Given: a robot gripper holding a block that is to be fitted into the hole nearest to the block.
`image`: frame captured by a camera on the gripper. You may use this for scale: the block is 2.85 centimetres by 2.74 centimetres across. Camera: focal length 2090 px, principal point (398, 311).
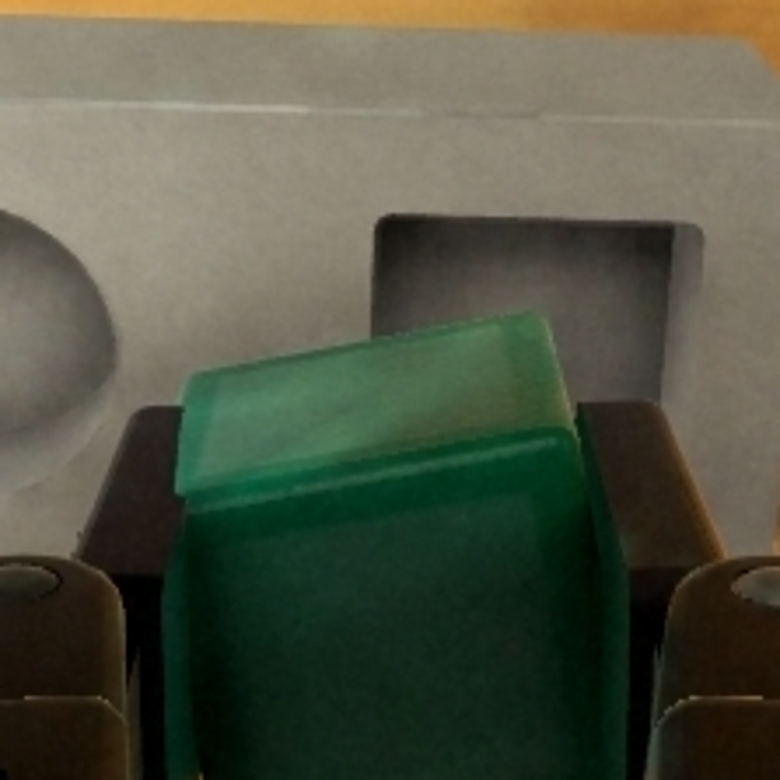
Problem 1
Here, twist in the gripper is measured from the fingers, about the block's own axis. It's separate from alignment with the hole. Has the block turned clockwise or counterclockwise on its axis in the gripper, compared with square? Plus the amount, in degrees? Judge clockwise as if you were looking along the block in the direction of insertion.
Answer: 11° counterclockwise
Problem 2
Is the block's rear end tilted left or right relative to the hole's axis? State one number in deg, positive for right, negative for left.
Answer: -1
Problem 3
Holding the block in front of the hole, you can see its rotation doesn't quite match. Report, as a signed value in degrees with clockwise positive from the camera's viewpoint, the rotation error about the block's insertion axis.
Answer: -13 degrees
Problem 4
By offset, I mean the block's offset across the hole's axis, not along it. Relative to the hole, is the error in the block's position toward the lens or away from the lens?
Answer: Toward the lens
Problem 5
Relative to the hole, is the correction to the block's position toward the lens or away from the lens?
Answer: Away from the lens
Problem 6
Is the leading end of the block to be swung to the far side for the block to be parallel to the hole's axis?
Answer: no
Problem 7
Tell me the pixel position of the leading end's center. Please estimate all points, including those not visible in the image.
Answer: (395, 502)
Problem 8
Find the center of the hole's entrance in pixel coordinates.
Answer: (531, 368)
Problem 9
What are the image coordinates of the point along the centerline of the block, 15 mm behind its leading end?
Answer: (394, 576)
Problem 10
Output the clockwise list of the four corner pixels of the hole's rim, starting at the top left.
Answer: (374, 213), (706, 222), (681, 515), (364, 507)
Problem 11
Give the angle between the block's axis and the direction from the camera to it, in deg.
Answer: 21
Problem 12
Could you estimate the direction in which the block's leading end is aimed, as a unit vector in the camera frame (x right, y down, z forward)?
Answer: [0.00, -0.27, 0.96]
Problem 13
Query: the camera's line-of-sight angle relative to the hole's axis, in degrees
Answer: 21
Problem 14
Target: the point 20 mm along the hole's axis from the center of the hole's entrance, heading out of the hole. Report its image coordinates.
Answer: (551, 451)
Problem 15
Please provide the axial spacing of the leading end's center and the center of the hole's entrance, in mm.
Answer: 30
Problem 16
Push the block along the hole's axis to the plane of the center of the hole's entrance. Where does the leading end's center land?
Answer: (388, 368)
